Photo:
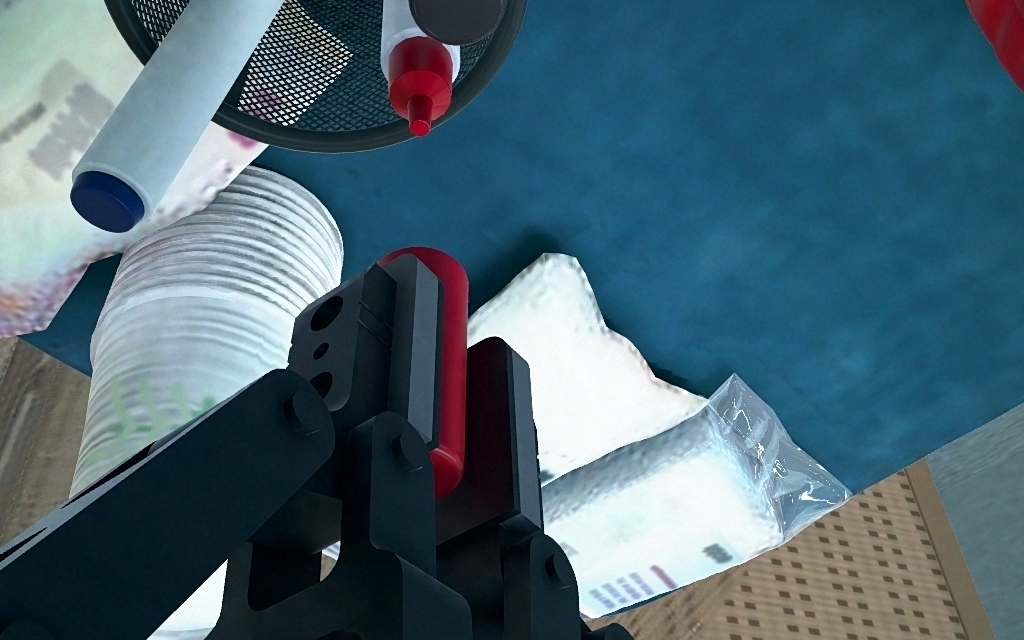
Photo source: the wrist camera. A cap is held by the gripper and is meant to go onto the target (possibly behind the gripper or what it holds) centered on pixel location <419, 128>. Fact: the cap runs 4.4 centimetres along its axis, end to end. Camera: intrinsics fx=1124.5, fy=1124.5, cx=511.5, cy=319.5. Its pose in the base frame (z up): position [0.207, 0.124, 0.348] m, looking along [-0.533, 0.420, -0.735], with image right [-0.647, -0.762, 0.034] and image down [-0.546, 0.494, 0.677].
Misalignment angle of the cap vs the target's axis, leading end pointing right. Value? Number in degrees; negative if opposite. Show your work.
Leading end at x=418, y=284
10 mm back along its center line: x=418, y=322
If it were straight, that would be at x=417, y=323
The difference has a component of 1.0 px right
At about 5.92 px/mm, that's 1.0 / 5.92 = 0.2 mm
Its back end leans asin(0.2 / 10) = 1° that way, so its leading end points left
Answer: -1
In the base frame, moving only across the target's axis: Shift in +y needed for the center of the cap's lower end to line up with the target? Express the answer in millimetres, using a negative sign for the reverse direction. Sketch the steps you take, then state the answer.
Move right ≈ -1.0 mm, along [-0.71, -0.70, 0.00]
Move away from the camera ≈ -10.9 mm, along [-0.70, 0.71, 0.00]
y: -1.0 × -0.7 + -10.9 × 0.71 = -7.0 mm
Answer: -7.0
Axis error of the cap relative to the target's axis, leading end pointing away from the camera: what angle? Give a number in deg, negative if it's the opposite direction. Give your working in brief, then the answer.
If it were straight, the cap would be seen about 41° from end-on
It's seen about 40° from end-on
Its back end leans 41 - 40 = 1° toward the camera, so its leading end points away from the camera
Answer: 1
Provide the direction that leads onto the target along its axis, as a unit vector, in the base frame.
[0.00, 0.00, -1.00]
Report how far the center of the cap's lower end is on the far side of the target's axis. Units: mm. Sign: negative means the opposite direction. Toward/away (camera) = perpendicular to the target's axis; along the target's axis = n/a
10.9
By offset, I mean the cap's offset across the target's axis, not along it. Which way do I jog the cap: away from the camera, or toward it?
toward
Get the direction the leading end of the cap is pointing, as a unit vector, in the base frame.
[0.00, 0.02, -1.00]
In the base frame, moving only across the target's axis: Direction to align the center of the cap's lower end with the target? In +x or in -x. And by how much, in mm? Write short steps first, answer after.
Move right ≈ -1.0 mm, along [-0.71, -0.70, 0.00]
Move away from the camera ≈ -10.9 mm, along [-0.70, 0.71, 0.00]
x: -1.0 × -0.71 + -10.9 × -0.7 = 8.3 mm
Answer: +x, 8.3 mm
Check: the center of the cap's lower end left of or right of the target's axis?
Right
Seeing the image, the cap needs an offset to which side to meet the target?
The left
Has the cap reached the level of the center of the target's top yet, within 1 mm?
No
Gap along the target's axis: 33.0 mm
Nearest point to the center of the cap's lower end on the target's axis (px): x=414, y=236
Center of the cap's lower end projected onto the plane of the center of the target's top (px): x=423, y=175
